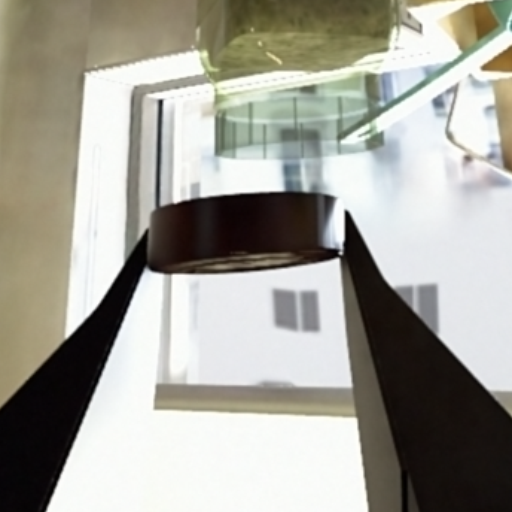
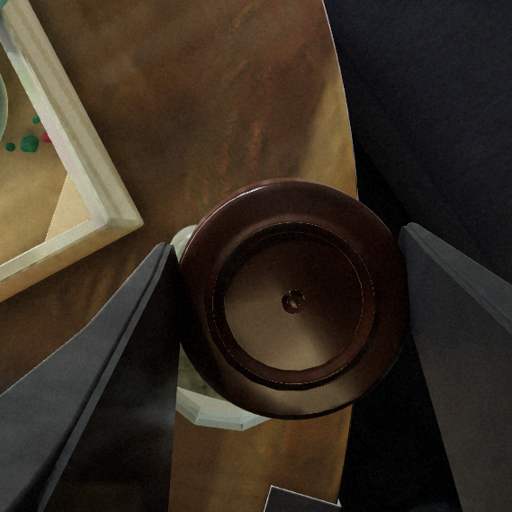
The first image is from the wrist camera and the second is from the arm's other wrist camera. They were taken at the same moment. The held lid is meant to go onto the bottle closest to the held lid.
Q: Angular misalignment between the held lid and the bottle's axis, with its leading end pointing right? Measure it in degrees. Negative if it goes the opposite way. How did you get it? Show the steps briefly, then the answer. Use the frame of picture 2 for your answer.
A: Leading end at (289, 288)
10 mm back along its center line: (292, 299)
If it were straight, that would be at (292, 293)
The difference has a component of 0.4 px left
At about 5.36 px/mm, that's 0.4 / 5.36 = 0.1 mm
Its tail end leans asin(0.1 / 10) = 1° that way, so its leading end points right
Answer: 1

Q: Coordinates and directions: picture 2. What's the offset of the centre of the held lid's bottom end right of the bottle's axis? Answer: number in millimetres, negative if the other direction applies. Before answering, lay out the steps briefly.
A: Leading end at (289, 288), bottle at (231, 338)
Gap along the axis ≈ 11.5 mm
Pushed straight on, it lands at (285, 284)
Its miss has a component of 53.9 px right
Scale that way ≈ 4.61 px/mm
Offset = 53.9 / 4.61 = 11.7 mm
Answer: 11.7

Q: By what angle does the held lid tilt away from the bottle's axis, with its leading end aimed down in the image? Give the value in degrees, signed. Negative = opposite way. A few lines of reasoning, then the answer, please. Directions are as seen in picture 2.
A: Leading end at (289, 288)
10 mm back along its center line: (292, 299)
If it were straight, that would be at (292, 293)
The difference has a component of 6.5 px down in the image
At about 5.46 px/mm, that's 6.5 / 5.46 = 1.2 mm
Its tail end leans asin(1.2 / 10) = 7° that way, so its leading end points up in the image
Answer: -7

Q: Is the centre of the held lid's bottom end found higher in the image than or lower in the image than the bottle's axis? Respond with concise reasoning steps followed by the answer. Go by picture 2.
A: Leading end at (289, 288), bottle at (231, 338)
Gap along the axis ≈ 11.5 mm
Pushed straight on, it lands at (285, 284)
Its miss has a component of 53.6 px up in the image
Scale that way ≈ 4.68 px/mm
Offset = 53.6 / 4.68 = 11.5 mm
Answer: higher
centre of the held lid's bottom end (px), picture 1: (248, 208)
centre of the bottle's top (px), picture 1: (299, 150)
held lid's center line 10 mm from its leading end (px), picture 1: (248, 254)
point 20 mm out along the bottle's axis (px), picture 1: (303, 245)
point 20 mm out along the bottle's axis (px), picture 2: (229, 355)
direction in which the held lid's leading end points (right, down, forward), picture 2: [-0.05, -0.02, 1.00]
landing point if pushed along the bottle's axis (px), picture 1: (247, 158)

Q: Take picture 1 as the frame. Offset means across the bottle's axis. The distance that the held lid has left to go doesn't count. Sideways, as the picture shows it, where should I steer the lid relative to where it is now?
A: Further right

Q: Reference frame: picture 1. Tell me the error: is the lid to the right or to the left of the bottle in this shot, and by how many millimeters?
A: To the left, 12.2 millimeters
